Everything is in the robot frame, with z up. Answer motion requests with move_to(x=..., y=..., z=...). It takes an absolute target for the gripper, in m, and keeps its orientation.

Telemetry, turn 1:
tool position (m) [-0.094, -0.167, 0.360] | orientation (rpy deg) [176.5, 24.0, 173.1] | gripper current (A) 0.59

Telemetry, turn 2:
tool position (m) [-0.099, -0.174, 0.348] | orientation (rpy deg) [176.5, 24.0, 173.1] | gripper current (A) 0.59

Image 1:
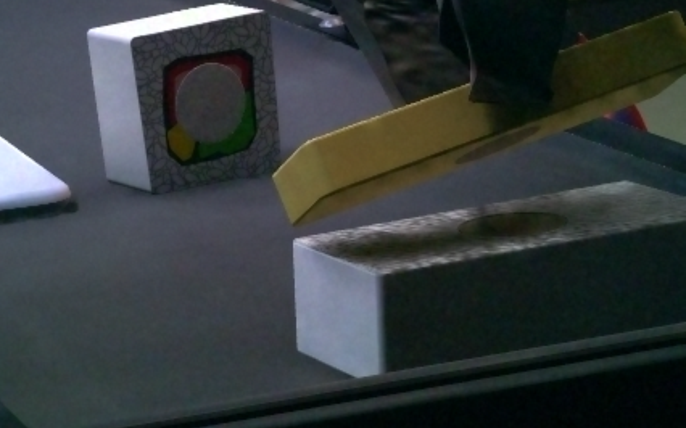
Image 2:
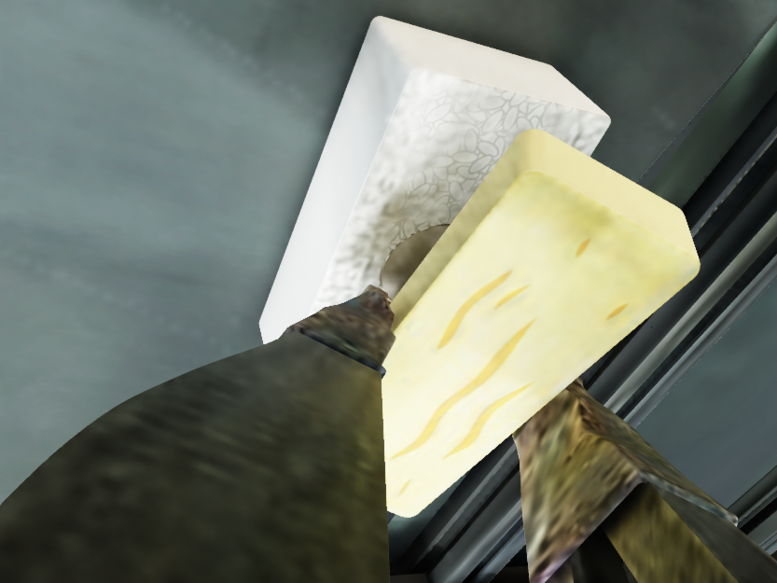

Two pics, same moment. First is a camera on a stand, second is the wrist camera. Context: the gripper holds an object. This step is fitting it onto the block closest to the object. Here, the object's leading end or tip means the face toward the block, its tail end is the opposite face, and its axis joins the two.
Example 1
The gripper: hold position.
move_to(x=-0.099, y=-0.174, z=0.348)
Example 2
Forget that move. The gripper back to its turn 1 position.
move_to(x=-0.094, y=-0.167, z=0.360)
